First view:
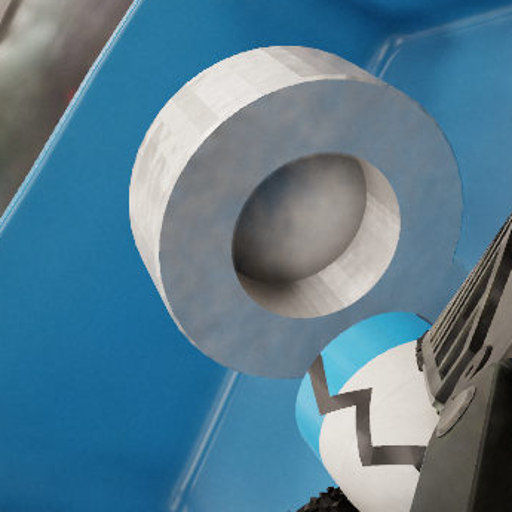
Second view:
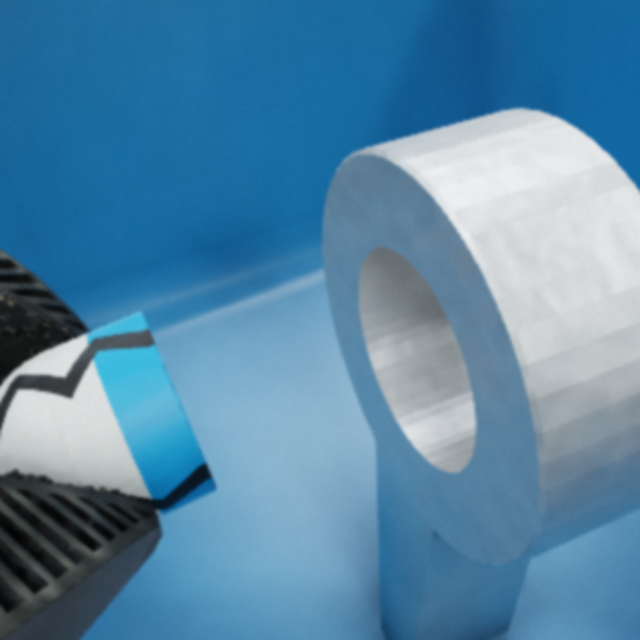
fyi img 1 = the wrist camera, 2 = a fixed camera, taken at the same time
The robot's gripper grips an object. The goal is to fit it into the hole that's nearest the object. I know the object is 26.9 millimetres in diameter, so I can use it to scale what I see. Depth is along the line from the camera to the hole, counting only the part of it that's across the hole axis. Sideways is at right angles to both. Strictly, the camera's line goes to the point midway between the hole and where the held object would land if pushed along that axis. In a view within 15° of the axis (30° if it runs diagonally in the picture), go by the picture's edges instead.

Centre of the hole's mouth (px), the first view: x=318, y=238
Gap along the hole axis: 30.6 mm
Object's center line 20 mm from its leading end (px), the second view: x=41, y=460

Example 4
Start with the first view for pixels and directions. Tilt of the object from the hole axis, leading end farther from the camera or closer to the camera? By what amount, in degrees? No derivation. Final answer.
Closer, 9 deg

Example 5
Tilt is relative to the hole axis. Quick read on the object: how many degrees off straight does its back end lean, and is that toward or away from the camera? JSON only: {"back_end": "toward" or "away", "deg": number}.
{"back_end": "away", "deg": 9}
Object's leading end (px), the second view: x=179, y=399
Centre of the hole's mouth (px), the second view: x=411, y=359
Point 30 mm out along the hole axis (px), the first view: x=389, y=314

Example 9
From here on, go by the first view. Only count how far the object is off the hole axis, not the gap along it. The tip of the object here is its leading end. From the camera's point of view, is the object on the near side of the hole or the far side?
The far side.

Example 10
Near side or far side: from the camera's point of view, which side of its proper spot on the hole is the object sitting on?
Far side
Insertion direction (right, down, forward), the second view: [0.91, -0.28, 0.31]
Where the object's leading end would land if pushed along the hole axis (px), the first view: x=303, y=297
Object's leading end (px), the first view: x=371, y=384
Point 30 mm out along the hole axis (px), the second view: x=206, y=433

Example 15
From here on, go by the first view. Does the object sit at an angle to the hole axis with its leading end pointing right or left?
Left

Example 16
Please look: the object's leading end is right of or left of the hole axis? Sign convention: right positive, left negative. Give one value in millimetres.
-9.2
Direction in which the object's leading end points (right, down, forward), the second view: [0.90, -0.39, 0.20]
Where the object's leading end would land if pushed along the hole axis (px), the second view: x=373, y=332
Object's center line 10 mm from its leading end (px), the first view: x=406, y=423

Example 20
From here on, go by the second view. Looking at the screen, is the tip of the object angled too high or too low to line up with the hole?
Too high

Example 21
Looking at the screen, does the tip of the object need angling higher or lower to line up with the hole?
Lower
